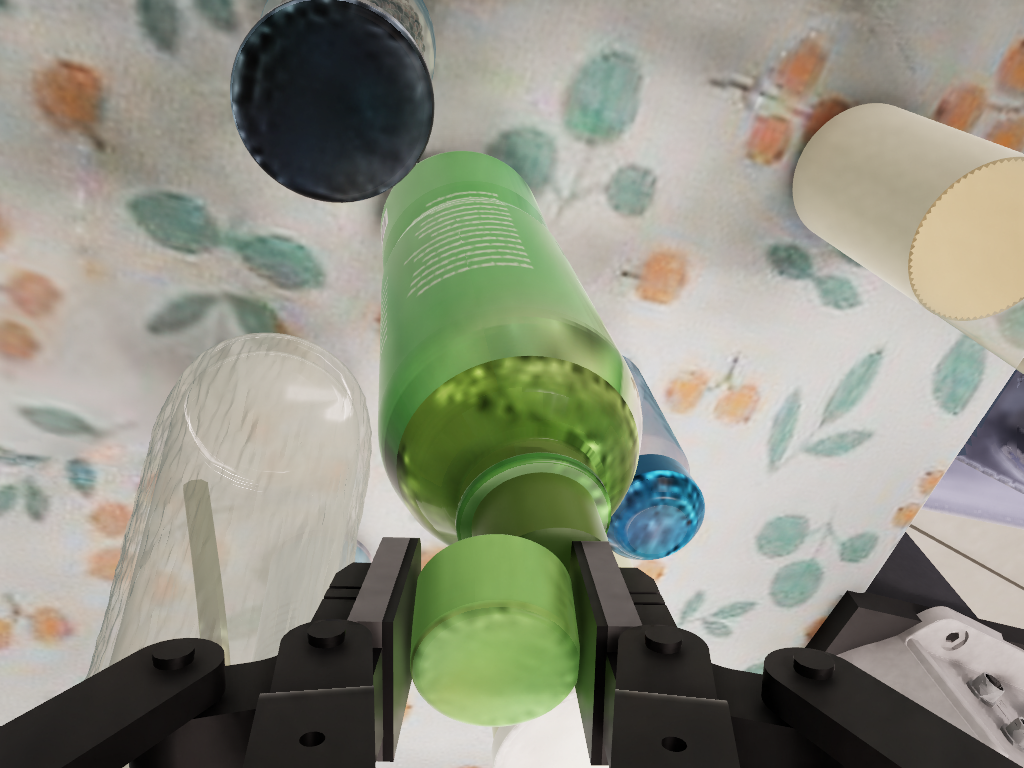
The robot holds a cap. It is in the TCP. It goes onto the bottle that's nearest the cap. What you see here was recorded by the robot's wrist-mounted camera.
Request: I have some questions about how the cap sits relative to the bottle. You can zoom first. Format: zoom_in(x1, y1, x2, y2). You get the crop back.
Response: zoom_in(310, 358, 720, 768)
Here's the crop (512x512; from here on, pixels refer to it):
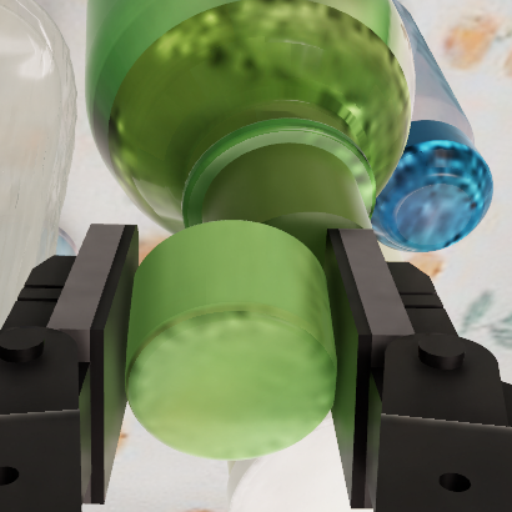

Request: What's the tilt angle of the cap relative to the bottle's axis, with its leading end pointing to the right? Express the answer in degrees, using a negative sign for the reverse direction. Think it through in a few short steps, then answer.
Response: Leading end at [229, 297]
10 mm back along its center line: [231, 347]
If it were straight, that would be at [237, 348]
The difference has a component of 6.1 px to the left
At about 7.19 px/mm, that's 6.1 / 7.19 = 0.8 mm
Its rear end leans asin(0.8 / 10) = 5° that way, so its leading end points to the right
Answer: 5

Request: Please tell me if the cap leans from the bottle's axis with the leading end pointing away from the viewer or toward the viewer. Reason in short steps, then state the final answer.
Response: If it were straight, the cap would be seen about 44° from end-on
It's seen about 43° from end-on
Its rear end leans 44 - 43 = 1° toward the viewer, so its leading end points away from the viewer
Answer: Away
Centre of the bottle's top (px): [298, 280]
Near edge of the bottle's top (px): [286, 213]
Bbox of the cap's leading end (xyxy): [130, 219, 327, 368]
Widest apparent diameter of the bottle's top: 173 px
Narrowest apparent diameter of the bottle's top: 127 px
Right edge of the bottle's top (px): [384, 262]
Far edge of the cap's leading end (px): [244, 367]
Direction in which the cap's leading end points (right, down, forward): [-0.04, -0.48, 0.88]
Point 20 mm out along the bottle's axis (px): [324, 384]
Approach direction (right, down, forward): [-0.13, -0.49, 0.86]
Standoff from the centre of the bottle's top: 1.8 mm
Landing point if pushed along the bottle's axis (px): [228, 288]
